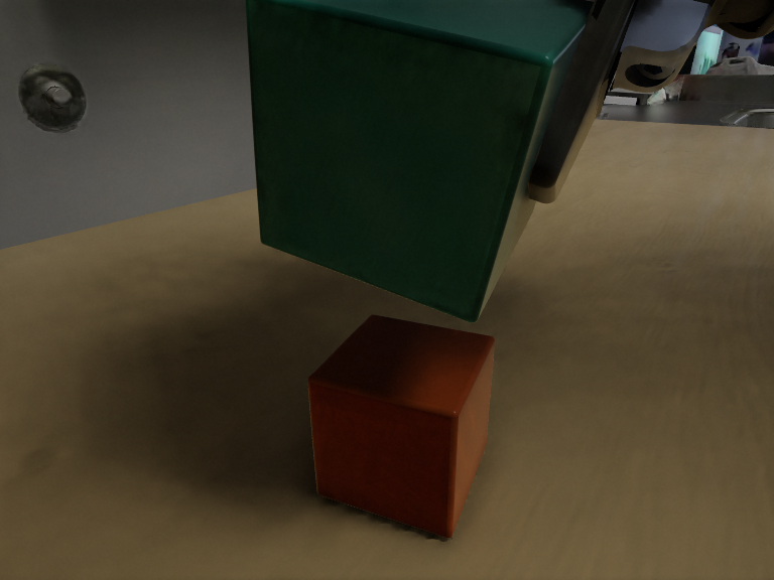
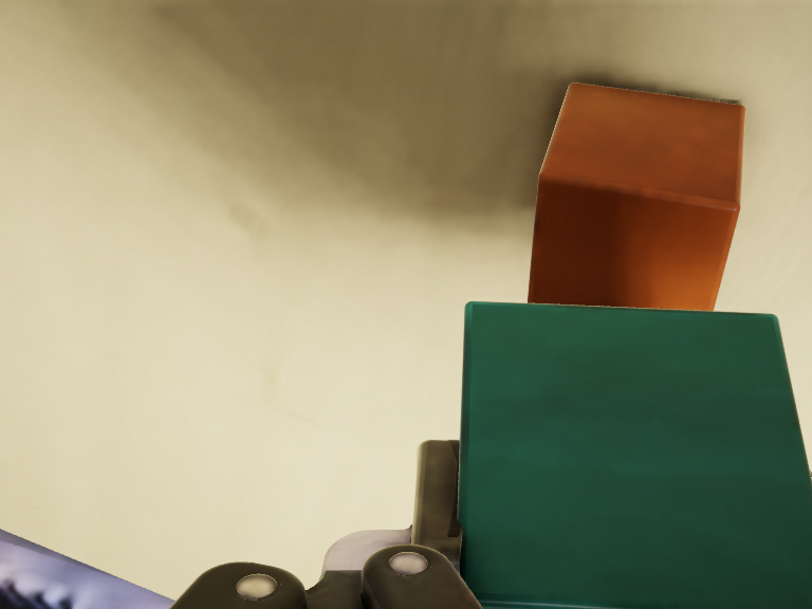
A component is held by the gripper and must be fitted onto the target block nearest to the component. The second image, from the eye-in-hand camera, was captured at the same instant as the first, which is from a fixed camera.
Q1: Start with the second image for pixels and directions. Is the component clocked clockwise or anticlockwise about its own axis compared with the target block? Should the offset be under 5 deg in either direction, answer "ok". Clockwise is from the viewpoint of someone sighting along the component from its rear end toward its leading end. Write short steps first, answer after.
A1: Across its leading end, its midline runs from [461, 376] to [742, 389]
Matched to the target block, that would run from [461, 378] to [742, 388]
So it's rolled about 1° clockwise
Answer: ok
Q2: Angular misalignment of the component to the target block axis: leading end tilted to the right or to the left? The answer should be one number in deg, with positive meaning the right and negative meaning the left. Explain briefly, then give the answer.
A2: Leading end at [600, 383]
30 mm back along its center line: [609, 540]
If it were straight, that would be at [574, 515]
The difference has a component of 40.2 px to the right
At about 6.35 px/mm, that's 40.2 / 6.35 = 6.3 mm
Its rear end leans asin(6.3 / 30) = 12° that way, so its leading end points to the left
Answer: -12
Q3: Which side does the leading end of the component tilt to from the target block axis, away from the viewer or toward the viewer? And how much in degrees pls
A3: toward, 12 deg
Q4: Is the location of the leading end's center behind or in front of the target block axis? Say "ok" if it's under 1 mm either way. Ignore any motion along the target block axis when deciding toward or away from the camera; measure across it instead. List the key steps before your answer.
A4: The second image: leading end at [600, 383], target block at [624, 267]
The first image: leading end at [406, 229], target block at [406, 354]
Let g be the gap along the axis, d the offset away from the second image's camera, and s the offset to the right in the second image
s ≈ -0.1 mm
In the second image it looks 21.4 mm out along the axis: 0.63 g + 0.78 d = 21.4
In the first image it looks 29.9 mm out along the axis: 0.86 g - 0.47 d - 0.19 s = 29.9
Solving: g = 34.5 mm, d = -0.4 mm
Answer: ok
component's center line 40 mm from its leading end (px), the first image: [431, 54]
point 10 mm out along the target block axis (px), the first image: [406, 321]
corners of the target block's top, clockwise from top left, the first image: [303, 377], [370, 312], [497, 334], [457, 414]
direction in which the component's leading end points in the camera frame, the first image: [-0.09, 0.77, 0.63]
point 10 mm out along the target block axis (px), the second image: [617, 298]
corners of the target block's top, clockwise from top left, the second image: [537, 173], [744, 206], [703, 353], [523, 318]
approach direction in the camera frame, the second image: [0.28, -0.65, 0.71]
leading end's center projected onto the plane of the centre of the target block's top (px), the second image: [624, 265]
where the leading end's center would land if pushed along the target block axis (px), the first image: [407, 353]
